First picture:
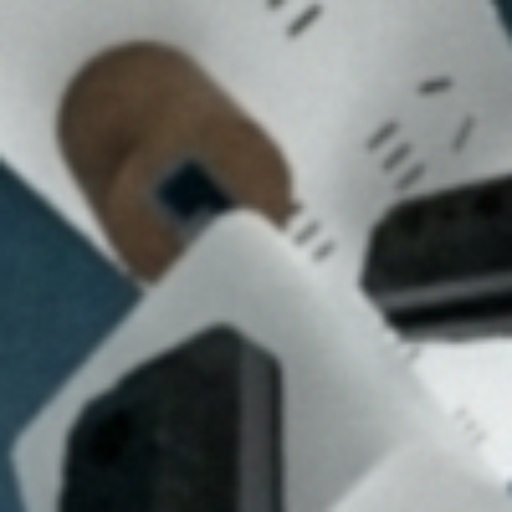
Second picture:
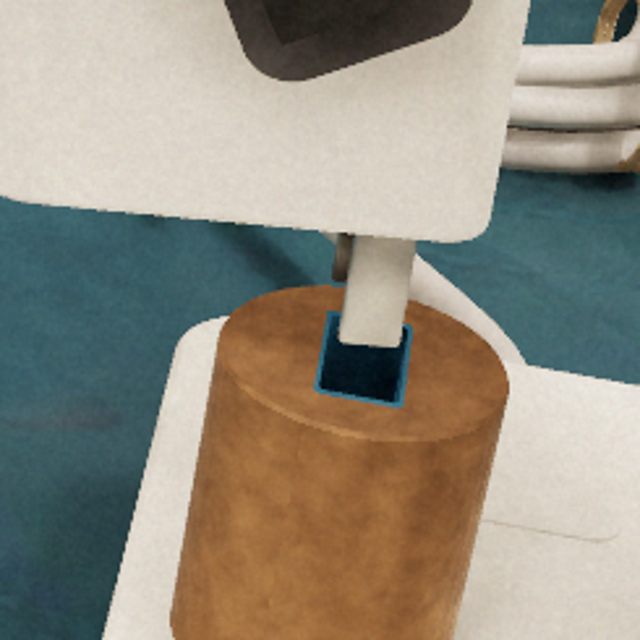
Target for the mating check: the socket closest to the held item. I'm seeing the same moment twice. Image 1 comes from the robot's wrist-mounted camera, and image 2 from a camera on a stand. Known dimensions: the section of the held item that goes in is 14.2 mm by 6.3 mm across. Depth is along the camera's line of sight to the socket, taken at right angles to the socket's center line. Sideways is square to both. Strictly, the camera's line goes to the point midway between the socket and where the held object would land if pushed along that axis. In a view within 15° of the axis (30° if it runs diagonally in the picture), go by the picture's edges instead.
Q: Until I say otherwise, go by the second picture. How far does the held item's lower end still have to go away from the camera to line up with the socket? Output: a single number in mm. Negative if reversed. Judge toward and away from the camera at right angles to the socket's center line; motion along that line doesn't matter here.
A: 2.3

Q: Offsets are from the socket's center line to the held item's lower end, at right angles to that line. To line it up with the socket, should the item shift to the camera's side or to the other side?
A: the other side

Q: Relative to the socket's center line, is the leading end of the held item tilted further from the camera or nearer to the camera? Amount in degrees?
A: 0°

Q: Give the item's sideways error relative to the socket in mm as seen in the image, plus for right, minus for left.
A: -0.9 mm

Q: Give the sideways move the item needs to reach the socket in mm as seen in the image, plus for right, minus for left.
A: +0.9 mm

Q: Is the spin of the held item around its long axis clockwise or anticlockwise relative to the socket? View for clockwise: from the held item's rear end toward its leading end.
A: anticlockwise

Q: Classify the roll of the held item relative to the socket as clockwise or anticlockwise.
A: anticlockwise

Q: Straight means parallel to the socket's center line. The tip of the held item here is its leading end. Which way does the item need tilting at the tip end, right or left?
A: Left

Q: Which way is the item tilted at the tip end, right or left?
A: Right

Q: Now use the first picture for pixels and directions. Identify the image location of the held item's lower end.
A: (222, 243)

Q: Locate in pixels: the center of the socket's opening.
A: (204, 211)

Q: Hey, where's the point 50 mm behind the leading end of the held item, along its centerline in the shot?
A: (358, 448)

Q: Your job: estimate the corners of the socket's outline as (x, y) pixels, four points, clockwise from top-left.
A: (151, 195), (192, 158), (253, 226), (214, 260)

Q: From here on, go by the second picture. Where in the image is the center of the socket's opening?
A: (364, 358)

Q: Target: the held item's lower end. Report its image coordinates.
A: (364, 312)

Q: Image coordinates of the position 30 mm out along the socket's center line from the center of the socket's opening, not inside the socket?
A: (416, 101)

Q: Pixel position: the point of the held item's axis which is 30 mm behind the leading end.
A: (408, 49)

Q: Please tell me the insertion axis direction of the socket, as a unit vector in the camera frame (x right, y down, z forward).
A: [-0.13, 0.85, 0.51]

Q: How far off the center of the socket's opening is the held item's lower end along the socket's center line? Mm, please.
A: 6.5 mm

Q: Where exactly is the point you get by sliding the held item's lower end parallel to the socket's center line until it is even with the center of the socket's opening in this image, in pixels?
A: (353, 366)

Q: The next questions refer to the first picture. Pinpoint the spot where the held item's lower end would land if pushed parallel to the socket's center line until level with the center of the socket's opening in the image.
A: (208, 225)
